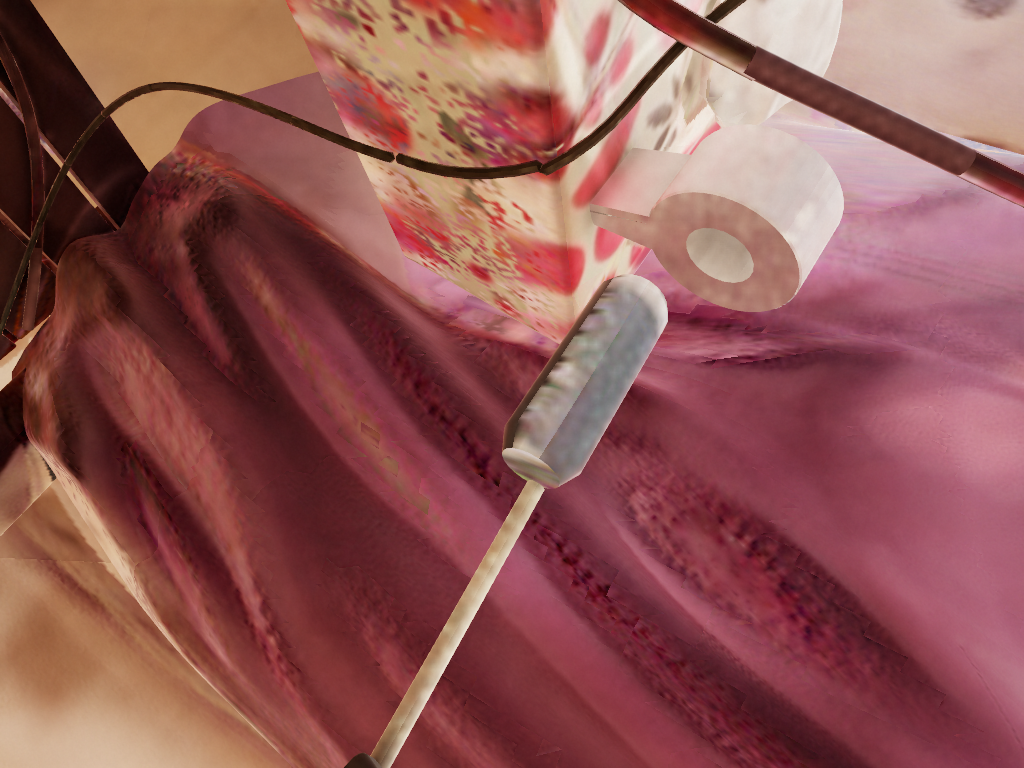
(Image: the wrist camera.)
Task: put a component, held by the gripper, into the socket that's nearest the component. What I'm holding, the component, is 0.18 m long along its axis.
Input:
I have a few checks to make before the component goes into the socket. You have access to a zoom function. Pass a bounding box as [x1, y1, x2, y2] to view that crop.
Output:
[390, 140, 900, 650]
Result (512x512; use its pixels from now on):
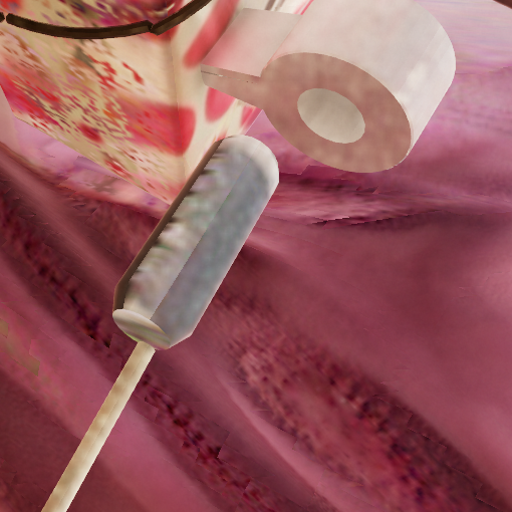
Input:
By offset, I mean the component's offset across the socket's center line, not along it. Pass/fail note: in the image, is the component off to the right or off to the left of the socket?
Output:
Off to the left
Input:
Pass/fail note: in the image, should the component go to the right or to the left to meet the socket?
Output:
To the right
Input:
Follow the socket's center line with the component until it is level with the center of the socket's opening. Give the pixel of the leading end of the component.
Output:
(306, 75)
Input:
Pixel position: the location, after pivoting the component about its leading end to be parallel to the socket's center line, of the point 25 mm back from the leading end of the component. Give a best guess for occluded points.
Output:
(203, 222)
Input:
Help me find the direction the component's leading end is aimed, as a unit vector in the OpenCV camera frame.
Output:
[0.49, -0.74, 0.46]
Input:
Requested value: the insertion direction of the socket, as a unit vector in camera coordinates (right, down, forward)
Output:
[0.57, -0.76, 0.31]
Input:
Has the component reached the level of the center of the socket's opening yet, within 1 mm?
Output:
No
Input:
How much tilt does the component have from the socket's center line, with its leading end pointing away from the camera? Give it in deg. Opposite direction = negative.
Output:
9
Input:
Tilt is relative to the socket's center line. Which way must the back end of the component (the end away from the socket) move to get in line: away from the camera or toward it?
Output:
Away from the camera
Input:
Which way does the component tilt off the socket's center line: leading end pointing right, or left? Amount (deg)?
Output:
4 degrees left
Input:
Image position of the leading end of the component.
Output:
(249, 156)
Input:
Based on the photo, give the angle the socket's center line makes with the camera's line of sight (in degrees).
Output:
54
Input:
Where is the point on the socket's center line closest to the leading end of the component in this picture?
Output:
(277, 196)
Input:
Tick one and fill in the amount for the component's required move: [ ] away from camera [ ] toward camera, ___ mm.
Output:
Away from camera, 10.5 mm
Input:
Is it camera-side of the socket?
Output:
Yes.
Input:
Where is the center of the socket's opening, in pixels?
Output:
(330, 116)
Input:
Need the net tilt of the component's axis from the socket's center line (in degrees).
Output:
10
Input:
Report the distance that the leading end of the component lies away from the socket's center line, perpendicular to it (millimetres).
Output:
16.7
